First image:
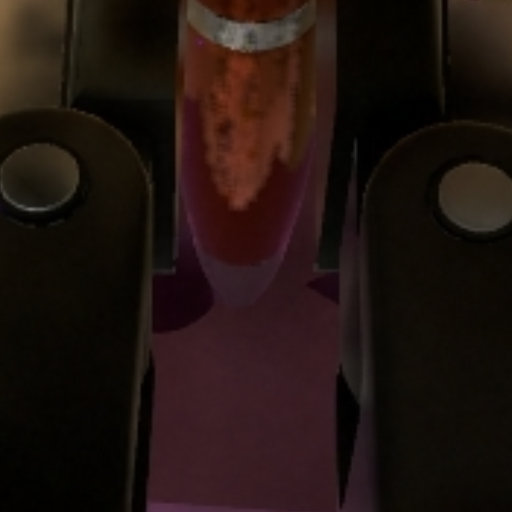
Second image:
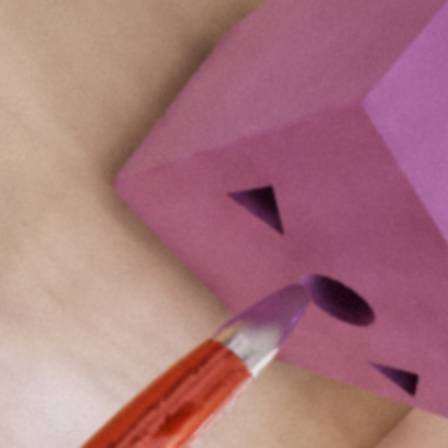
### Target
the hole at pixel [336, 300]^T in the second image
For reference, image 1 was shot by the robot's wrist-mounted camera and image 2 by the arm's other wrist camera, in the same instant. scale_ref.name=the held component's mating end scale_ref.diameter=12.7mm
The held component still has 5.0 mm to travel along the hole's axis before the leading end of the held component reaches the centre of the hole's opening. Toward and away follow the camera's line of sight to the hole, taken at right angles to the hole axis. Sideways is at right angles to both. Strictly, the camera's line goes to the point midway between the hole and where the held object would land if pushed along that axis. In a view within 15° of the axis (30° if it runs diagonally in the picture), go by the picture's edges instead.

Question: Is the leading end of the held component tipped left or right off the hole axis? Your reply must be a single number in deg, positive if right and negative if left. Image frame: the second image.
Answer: 5
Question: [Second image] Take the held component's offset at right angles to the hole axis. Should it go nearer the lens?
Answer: No
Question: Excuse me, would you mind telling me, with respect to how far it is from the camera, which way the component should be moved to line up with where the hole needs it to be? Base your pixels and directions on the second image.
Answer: Farther from the camera
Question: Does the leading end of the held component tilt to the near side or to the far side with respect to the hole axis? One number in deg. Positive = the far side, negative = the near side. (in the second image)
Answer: 4
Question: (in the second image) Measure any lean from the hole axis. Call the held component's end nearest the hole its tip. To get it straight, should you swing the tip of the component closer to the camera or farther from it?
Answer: closer
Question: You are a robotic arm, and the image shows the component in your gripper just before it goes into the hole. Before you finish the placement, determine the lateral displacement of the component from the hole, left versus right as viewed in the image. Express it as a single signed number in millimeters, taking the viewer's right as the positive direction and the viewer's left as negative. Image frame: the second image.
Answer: -5.0 mm
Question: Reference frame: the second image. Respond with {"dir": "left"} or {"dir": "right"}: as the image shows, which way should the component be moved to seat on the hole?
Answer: {"dir": "right"}
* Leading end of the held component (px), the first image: (238, 292)
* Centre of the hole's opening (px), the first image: (162, 276)
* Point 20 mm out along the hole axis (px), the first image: (137, 181)
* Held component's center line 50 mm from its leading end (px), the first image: (251, 15)
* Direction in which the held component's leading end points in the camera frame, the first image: [-0.01, 0.62, 0.78]
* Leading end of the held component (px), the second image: (302, 291)
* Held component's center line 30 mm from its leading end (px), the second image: (160, 424)
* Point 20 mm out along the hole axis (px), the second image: (253, 391)
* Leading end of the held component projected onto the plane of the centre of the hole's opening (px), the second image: (325, 264)
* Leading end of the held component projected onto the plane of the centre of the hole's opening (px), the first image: (242, 314)
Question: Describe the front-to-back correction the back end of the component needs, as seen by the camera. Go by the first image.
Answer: Leaning away from the camera
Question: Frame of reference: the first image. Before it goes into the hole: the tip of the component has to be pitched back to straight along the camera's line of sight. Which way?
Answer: Toward the lens
